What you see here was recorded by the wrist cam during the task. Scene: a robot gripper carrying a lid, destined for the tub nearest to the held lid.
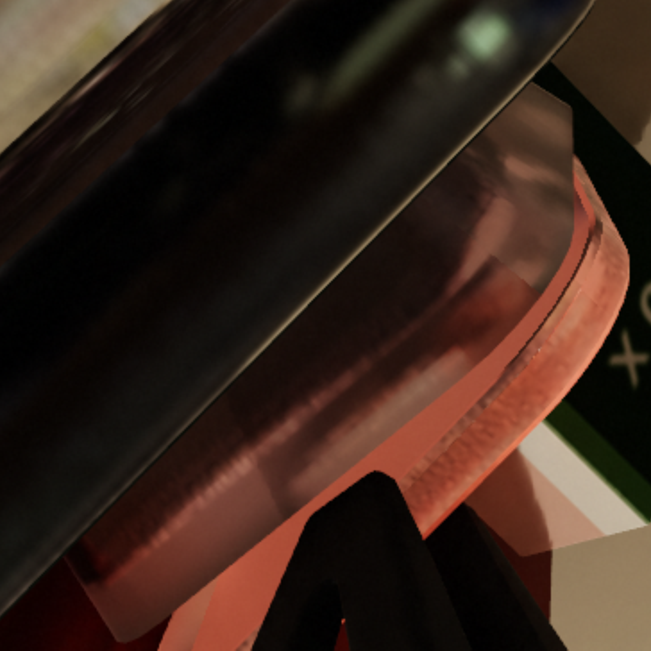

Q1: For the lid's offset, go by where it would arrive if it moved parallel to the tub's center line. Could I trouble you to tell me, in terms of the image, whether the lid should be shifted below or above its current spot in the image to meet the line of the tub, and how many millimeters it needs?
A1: Above, 4.2 mm
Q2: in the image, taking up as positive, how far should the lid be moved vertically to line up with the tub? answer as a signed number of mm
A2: +4.2 mm
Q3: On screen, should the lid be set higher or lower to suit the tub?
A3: higher
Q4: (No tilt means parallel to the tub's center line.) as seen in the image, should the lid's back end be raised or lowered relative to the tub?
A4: it should be lowered.
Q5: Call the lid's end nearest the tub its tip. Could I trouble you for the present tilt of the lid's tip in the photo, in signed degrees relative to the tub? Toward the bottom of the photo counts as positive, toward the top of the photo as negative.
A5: +4°
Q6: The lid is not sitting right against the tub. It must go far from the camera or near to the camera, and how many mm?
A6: Near to the camera, by 5.4 mm.
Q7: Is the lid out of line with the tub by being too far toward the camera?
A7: No
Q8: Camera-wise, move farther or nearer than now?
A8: Nearer
